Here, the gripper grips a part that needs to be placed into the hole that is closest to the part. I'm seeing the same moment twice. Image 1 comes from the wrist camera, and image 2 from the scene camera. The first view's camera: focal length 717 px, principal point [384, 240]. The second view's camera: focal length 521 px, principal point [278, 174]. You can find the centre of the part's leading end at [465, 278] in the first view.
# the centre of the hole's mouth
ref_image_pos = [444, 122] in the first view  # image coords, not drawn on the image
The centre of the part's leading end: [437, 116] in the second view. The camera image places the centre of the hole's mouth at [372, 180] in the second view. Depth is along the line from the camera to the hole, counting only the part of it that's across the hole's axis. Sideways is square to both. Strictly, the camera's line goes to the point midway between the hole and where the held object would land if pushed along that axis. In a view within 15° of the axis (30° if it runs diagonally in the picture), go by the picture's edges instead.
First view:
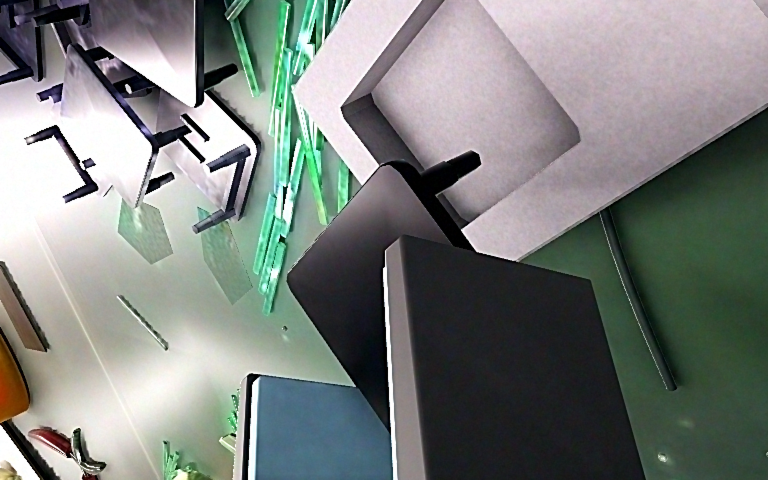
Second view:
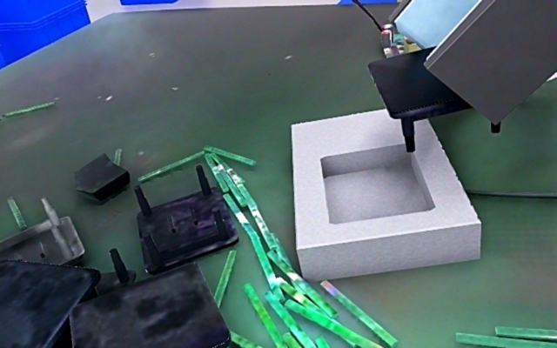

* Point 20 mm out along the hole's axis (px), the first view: [379, 160]
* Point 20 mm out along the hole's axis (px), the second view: [367, 136]
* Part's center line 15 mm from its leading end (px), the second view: [434, 79]
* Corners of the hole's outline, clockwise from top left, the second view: [320, 157], [409, 142], [437, 209], [328, 225]
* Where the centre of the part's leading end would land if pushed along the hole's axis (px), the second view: [439, 167]
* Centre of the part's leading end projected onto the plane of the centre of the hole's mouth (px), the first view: [531, 223]
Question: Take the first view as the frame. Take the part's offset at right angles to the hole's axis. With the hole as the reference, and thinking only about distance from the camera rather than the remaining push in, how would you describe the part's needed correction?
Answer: Further from the camera
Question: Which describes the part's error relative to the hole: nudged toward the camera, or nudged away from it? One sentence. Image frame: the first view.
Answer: It's nudged toward the camera.
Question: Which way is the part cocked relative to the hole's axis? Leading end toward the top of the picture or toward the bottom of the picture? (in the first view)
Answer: Down
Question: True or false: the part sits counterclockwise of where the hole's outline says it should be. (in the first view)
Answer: True.
